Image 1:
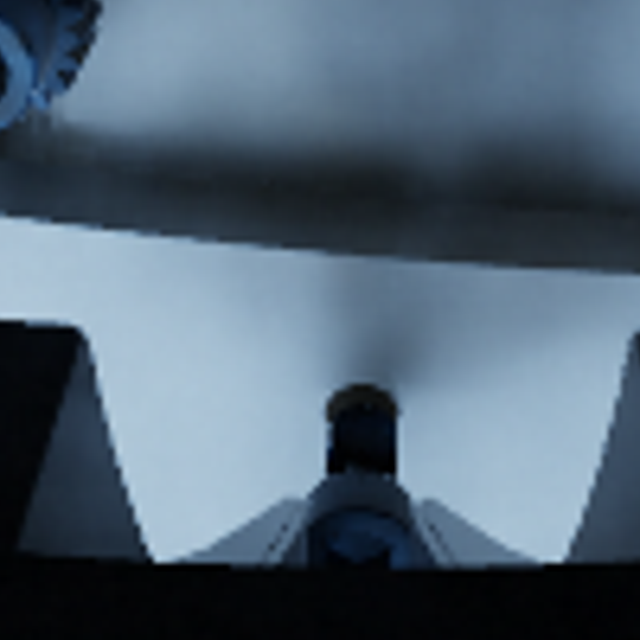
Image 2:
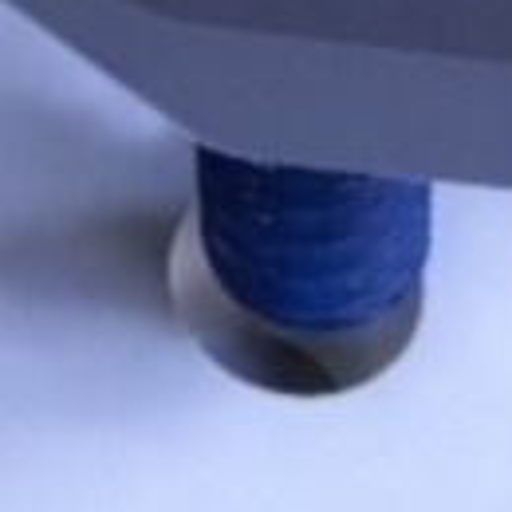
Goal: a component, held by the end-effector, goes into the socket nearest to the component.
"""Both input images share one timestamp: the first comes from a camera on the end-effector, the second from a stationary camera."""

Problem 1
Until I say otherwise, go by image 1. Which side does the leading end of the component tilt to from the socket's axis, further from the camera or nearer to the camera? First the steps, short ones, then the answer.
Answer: If it were straight, the component would be seen about 39° from end-on
It's seen about 29° from end-on
Its back end leans 39 - 29 = 10° nearer to the camera, so its leading end points further from the camera
=> further

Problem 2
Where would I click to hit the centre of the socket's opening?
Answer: (362,414)

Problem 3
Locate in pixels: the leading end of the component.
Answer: (363,430)

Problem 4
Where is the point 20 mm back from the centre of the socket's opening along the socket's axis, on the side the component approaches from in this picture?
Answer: (357,523)

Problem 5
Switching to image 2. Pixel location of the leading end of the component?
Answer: (315,236)

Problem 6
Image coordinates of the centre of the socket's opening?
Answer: (297,278)

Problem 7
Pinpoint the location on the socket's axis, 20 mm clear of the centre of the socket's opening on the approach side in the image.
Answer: (396,4)

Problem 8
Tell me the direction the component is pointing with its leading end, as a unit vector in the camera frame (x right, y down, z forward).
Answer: [0.07, 0.51, 0.86]

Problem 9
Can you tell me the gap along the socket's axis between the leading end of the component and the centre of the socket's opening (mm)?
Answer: 3.0 mm

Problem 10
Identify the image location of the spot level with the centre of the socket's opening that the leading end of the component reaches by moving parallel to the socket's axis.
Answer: (302,273)

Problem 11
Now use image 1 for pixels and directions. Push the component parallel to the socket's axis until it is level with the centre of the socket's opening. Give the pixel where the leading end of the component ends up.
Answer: (363,415)

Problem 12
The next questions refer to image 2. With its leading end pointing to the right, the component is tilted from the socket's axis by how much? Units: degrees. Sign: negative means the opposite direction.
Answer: 10

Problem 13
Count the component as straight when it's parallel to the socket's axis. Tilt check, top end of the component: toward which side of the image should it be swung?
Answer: Right
